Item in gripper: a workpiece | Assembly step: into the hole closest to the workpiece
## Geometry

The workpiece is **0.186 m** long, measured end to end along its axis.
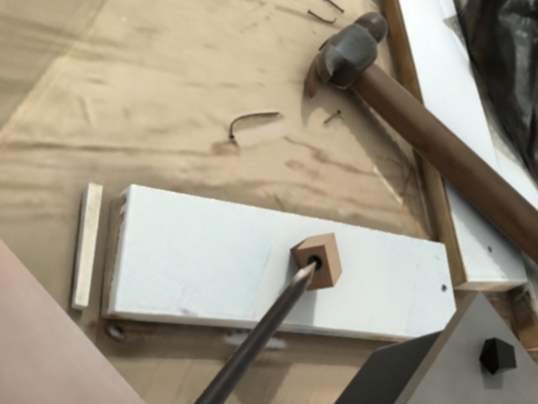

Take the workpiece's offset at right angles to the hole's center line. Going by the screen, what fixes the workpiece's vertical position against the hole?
Bring it lower
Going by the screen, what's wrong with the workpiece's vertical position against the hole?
It's high
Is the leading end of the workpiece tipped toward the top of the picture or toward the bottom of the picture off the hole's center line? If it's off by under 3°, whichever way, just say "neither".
up
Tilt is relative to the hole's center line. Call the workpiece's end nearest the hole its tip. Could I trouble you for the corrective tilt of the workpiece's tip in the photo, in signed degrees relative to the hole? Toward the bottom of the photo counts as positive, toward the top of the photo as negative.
+10°
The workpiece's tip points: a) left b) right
b
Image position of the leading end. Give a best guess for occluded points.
[315, 262]
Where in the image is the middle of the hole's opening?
[314, 262]
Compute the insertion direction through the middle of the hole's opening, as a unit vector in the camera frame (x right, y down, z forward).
[0.23, -0.26, 0.94]
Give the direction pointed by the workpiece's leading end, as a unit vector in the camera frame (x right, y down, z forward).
[0.36, -0.42, 0.83]
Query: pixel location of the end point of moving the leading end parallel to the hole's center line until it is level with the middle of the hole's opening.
[318, 258]
